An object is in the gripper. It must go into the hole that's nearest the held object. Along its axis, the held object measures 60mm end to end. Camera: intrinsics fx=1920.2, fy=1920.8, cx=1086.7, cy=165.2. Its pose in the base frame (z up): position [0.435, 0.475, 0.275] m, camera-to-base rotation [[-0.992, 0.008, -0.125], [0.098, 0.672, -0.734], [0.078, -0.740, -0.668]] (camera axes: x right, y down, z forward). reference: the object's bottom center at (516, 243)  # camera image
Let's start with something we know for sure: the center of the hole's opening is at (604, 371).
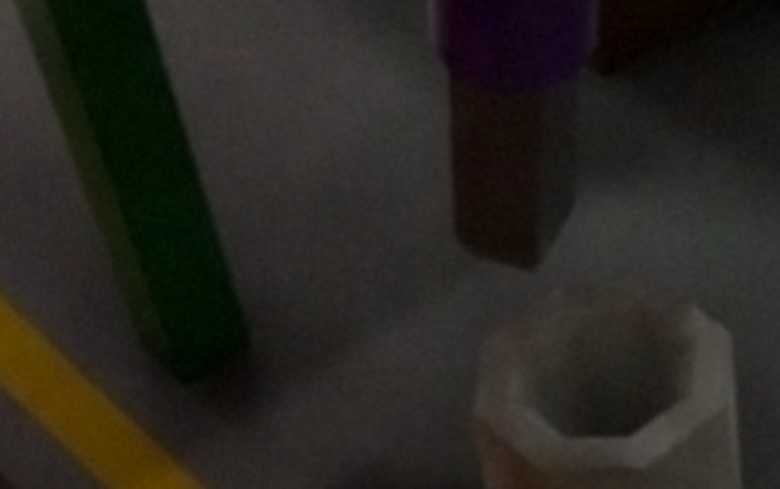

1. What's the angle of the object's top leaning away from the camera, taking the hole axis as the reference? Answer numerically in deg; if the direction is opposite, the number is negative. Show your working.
Bottom at (516, 243)
20 mm back along its center line: (514, 80)
If it were straight, that would be at (487, 71)
The difference has a component of 10.7 px nearer to the camera
At about 7.62 px/mm, that's 10.7 / 7.62 = 1.4 mm
Its top leans asin(1.4 / 20) = 4° that way, so its bottom points further from the camera
Answer: -4
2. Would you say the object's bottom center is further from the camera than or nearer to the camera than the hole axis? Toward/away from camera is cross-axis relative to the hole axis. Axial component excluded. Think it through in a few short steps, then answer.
Bottom at (516, 243), hole at (604, 371)
Gap along the axis ≈ 7.9 mm
Pushed straight in, it lands at (526, 305)
Its miss has a component of 77.9 px further from the camera
Scale that way ≈ 7.97 px/mm
Offset = 77.9 / 7.97 = 9.8 mm
Answer: Further
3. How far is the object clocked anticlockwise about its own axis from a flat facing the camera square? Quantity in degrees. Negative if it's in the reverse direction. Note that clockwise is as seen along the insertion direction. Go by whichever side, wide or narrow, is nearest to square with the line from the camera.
-23
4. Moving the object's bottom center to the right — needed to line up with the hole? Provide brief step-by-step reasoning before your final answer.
Bottom at (516, 243), hole at (604, 371)
Gap along the axis ≈ 7.9 mm
Pushed straight in, it lands at (526, 305)
Its miss has a component of 66.9 px to the left
Scale that way ≈ 11.4 px/mm
Offset = 66.9 / 11.4 = 5.9 mm
Answer: Yes
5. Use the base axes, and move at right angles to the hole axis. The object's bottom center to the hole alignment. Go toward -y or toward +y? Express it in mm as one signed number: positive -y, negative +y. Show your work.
Move to the right ≈ 5.9 mm, along [-0.98, -0.20, 0.00]
Move further from the camera ≈ -9.8 mm, along [0.20, -0.98, 0.00]
y: 5.9 × -0.2 + -9.8 × -0.98 = 8.4 mm
Answer: -8.4
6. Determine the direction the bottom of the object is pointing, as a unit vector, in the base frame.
[0.11, -0.05, -0.99]
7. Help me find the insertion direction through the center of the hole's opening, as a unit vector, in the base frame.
[0.00, 0.00, -1.00]
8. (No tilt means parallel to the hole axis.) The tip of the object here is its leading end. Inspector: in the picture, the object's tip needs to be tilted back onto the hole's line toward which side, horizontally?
Right
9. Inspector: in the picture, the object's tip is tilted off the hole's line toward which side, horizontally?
Left
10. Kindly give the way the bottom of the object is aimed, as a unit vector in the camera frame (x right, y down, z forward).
[-0.20, 0.70, 0.68]
